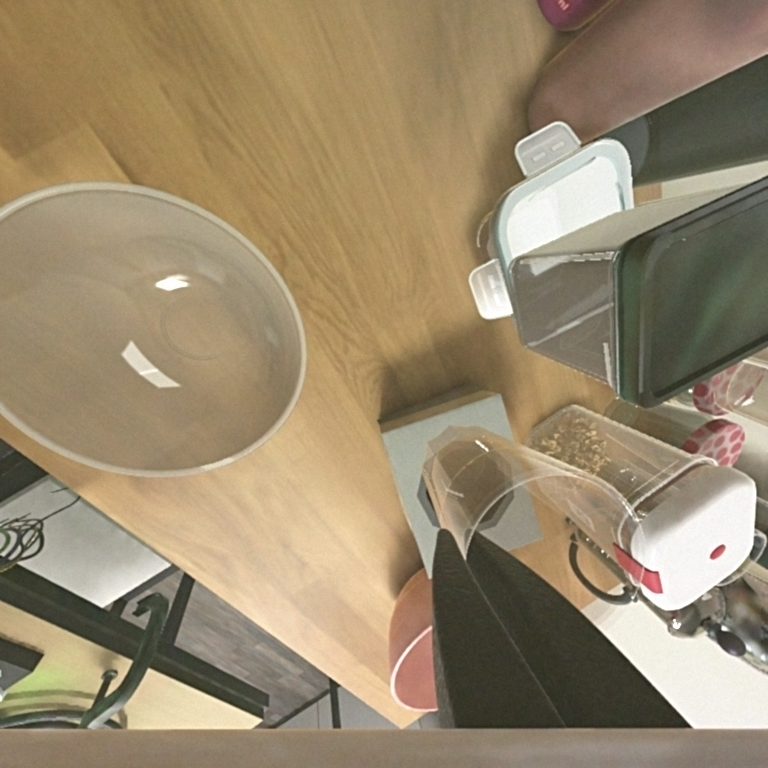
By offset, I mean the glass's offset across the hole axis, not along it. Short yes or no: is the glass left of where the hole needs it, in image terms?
Yes
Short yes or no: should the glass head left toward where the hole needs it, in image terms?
No
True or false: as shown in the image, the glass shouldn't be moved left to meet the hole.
True
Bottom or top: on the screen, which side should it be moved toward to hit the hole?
bottom
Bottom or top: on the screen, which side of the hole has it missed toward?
top
